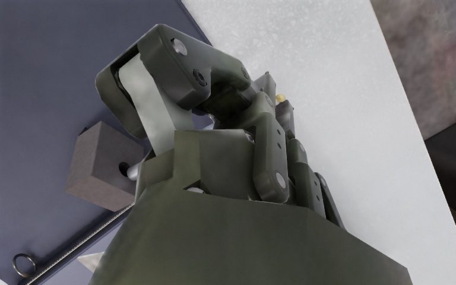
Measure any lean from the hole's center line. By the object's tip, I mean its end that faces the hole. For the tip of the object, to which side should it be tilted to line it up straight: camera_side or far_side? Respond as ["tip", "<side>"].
["tip", "camera_side"]
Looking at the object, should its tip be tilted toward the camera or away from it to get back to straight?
toward
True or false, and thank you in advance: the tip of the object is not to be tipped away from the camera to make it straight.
True
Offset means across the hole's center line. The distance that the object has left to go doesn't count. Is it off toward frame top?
No
